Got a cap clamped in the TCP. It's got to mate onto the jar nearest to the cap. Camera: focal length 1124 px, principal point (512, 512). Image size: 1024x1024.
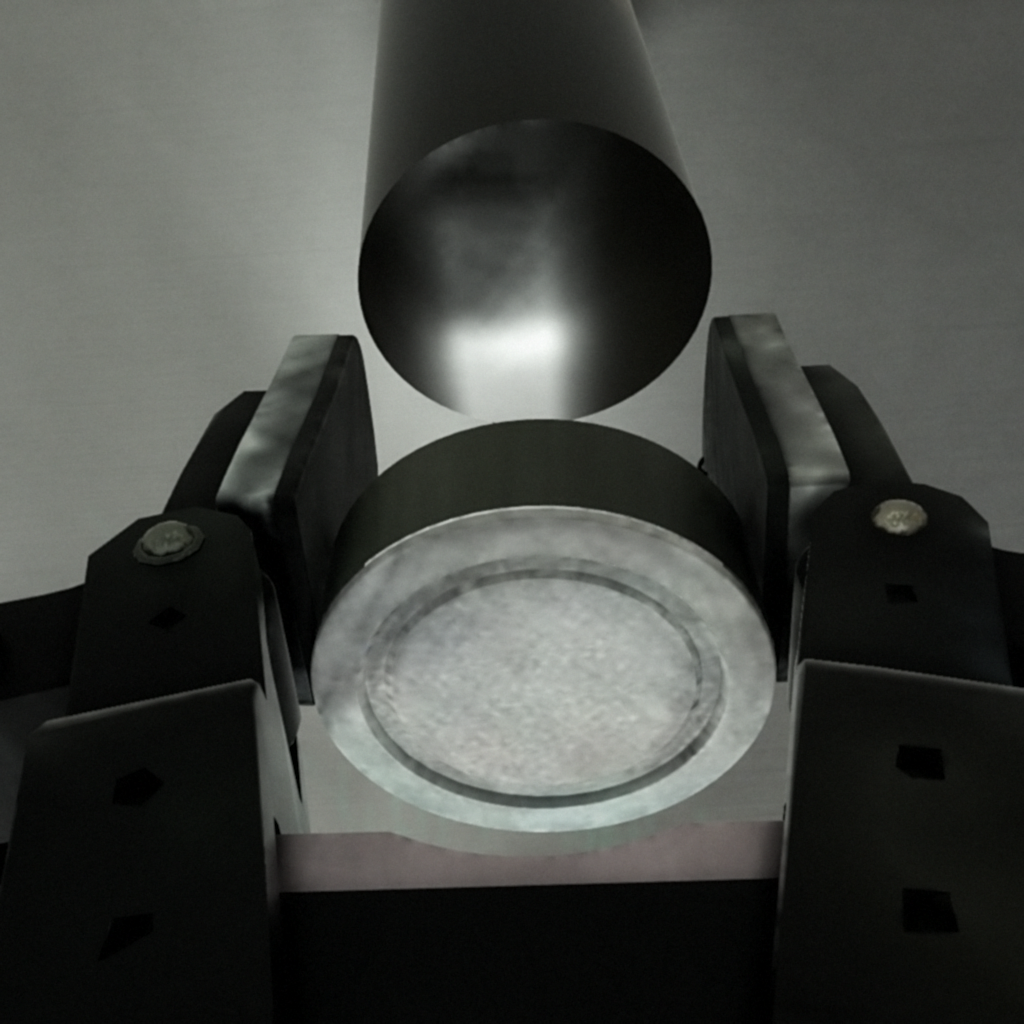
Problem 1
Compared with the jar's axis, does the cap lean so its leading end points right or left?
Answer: right
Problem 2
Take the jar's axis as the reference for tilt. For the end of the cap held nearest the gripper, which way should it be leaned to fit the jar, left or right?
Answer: right
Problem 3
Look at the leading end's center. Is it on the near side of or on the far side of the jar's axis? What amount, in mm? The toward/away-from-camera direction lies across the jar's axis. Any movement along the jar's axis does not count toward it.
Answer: far side, 9.3 mm
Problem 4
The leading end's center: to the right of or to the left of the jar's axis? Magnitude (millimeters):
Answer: left, 2.8 mm
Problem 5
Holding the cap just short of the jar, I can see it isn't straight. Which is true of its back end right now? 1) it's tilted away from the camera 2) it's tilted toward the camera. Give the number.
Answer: 2
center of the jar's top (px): (535, 289)
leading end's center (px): (541, 593)
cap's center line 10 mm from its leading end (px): (542, 671)
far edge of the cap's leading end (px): (556, 731)
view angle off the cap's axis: 43.4 degrees
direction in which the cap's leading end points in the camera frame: [0.01, -0.63, 0.77]
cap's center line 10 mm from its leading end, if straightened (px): (549, 677)
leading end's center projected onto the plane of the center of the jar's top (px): (519, 357)
